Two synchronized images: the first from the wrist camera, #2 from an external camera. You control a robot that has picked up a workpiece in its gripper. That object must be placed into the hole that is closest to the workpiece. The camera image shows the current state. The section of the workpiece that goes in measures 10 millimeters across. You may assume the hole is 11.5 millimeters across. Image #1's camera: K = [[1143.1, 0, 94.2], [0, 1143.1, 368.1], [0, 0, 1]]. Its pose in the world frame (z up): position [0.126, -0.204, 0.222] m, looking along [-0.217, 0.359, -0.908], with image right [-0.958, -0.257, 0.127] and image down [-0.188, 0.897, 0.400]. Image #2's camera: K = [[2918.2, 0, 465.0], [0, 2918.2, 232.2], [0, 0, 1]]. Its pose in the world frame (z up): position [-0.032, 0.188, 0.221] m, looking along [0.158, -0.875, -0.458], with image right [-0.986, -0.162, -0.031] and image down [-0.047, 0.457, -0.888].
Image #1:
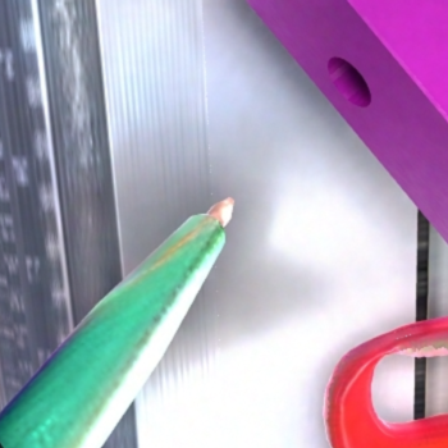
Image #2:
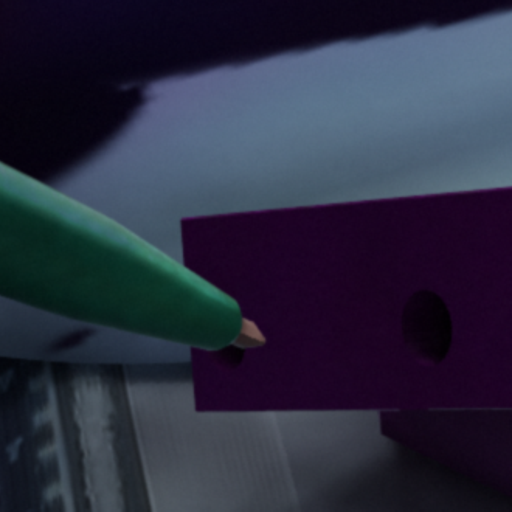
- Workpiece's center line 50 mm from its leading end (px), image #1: (84, 389)
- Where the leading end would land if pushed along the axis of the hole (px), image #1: (359, 92)
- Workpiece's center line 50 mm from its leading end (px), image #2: (9, 234)
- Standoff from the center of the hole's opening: 32.9 mm
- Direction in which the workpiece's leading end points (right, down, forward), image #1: [0.55, -0.70, 0.46]
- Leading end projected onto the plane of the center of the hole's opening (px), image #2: (438, 323)
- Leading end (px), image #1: (231, 199)
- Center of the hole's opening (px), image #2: (426, 328)
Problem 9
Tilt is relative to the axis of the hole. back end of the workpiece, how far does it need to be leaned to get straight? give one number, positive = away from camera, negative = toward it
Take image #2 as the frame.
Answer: +12°
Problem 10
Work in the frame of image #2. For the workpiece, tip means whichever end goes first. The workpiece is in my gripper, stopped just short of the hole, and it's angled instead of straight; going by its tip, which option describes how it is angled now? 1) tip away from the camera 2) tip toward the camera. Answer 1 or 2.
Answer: 1
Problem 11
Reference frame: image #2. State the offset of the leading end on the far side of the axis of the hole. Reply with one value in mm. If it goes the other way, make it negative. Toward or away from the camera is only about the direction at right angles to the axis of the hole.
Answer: -2.8
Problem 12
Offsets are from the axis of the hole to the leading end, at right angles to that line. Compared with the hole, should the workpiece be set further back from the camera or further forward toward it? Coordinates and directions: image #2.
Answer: Further back
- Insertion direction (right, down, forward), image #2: [0.75, -0.06, 0.66]
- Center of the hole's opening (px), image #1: (349, 82)
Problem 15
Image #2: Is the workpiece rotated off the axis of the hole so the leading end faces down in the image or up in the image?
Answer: Down
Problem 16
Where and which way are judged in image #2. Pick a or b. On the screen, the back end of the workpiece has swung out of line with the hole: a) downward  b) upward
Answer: b
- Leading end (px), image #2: (262, 341)
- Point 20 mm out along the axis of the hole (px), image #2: (322, 339)
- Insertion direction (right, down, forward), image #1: [0.76, -0.64, 0.12]
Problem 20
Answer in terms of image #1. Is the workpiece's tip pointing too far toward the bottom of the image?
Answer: No
